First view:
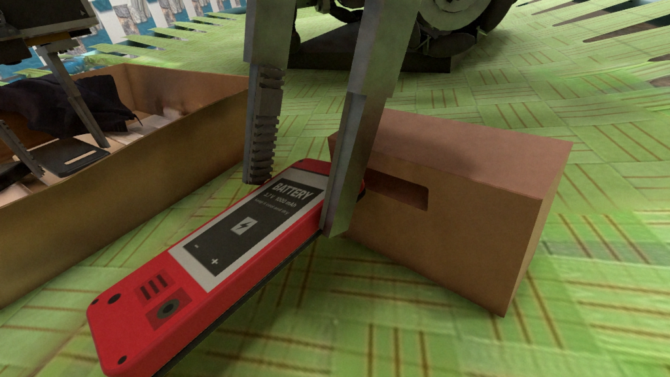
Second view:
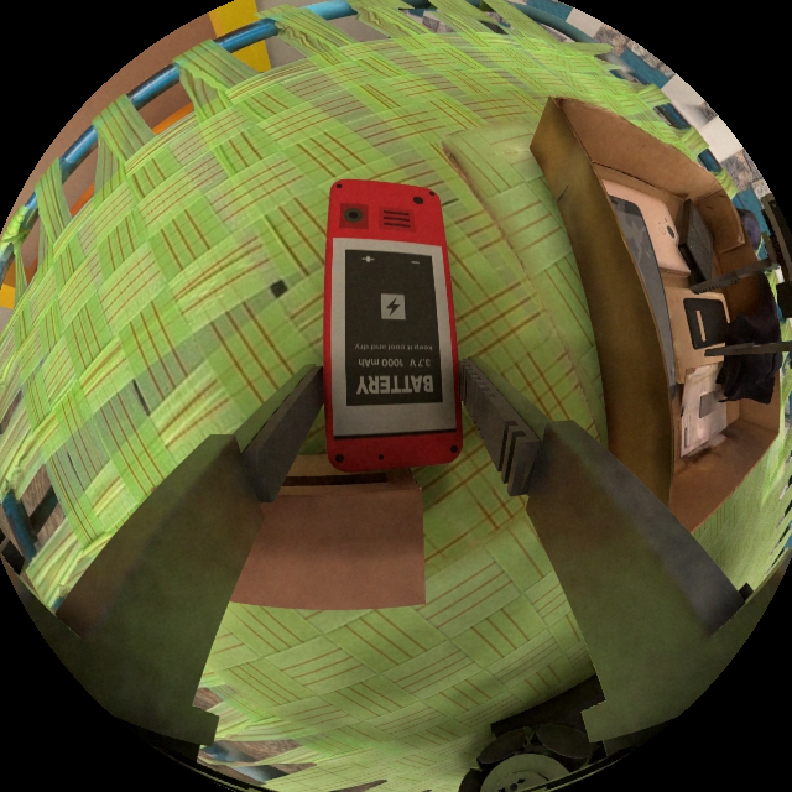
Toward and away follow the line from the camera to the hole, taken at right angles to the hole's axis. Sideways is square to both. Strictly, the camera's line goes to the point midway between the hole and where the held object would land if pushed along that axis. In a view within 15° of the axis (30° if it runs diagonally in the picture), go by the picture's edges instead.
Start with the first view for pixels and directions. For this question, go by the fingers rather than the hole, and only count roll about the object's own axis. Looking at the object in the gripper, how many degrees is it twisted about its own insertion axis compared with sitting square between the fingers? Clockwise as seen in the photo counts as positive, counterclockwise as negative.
-14°

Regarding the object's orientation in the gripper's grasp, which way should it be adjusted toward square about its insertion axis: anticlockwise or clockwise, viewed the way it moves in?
Clockwise

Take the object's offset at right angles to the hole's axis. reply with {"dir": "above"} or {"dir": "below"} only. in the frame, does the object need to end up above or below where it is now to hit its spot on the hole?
{"dir": "below"}

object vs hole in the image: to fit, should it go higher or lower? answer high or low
low

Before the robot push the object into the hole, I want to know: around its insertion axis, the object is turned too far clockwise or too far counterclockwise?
Too far counterclockwise

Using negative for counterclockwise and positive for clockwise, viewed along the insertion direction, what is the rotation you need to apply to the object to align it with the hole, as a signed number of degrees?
+9°

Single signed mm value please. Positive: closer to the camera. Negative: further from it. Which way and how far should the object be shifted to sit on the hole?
18.4

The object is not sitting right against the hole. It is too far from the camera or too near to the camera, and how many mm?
Too far from the camera, by 18.4 mm.

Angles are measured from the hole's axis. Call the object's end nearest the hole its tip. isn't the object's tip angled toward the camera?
yes

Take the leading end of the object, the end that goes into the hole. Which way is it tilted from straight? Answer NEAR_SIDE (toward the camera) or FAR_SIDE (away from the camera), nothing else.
NEAR_SIDE
